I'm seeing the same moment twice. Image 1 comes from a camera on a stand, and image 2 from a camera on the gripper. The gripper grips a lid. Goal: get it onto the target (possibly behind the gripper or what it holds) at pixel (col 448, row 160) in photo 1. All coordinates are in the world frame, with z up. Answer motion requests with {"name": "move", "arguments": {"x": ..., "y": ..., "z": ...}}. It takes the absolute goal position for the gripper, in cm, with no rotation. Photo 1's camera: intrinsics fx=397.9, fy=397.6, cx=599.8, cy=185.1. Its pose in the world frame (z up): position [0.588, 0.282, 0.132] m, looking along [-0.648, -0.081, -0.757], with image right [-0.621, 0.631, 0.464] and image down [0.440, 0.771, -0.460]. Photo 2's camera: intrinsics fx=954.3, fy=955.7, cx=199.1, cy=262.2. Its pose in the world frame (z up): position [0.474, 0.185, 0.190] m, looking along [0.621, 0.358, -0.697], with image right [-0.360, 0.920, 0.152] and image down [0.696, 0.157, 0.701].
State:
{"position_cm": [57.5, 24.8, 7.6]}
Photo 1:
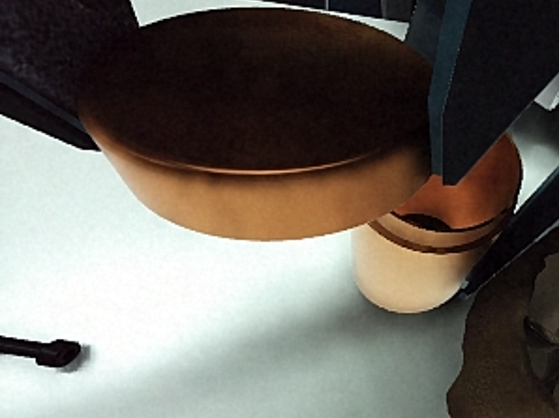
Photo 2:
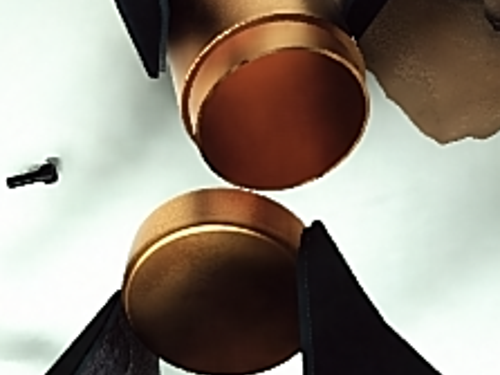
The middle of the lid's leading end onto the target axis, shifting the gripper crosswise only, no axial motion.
{"name": "move", "arguments": {"x": 55.3, "y": 25.3, "z": 7.6}}
